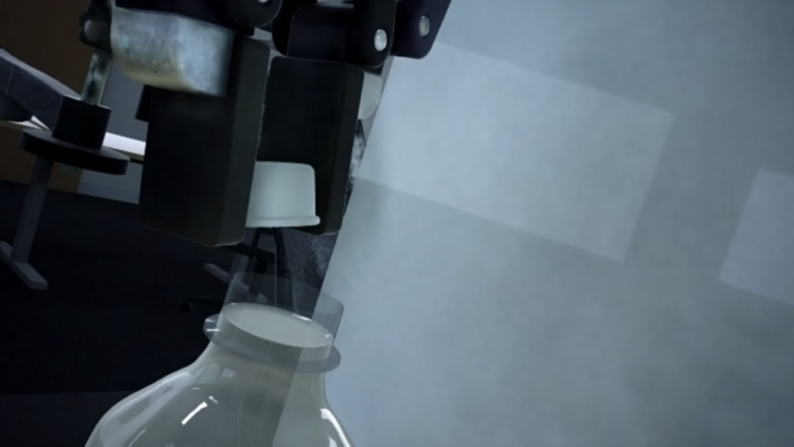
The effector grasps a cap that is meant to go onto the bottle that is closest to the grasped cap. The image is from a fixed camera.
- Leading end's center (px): x=250, y=223
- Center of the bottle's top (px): x=278, y=323
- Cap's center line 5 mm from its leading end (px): x=250, y=199
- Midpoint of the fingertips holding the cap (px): x=244, y=229
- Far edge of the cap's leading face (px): x=255, y=220
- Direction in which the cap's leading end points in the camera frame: [-0.01, 1.00, 0.05]
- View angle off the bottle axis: 74°
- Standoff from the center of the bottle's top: 20.0 mm
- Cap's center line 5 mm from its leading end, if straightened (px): x=257, y=200
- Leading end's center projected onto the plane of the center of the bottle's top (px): x=222, y=313

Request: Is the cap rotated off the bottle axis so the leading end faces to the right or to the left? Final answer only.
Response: Right

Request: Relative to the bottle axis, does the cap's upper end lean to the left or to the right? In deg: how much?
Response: Left, 16°

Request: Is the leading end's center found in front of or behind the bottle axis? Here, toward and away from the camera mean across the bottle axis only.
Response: In front

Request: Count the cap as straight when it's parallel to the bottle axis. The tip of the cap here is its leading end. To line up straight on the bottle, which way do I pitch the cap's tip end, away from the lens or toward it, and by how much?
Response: Away from the lens, 5°

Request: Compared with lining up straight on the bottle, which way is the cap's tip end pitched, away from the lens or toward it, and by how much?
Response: Toward the lens, 5°
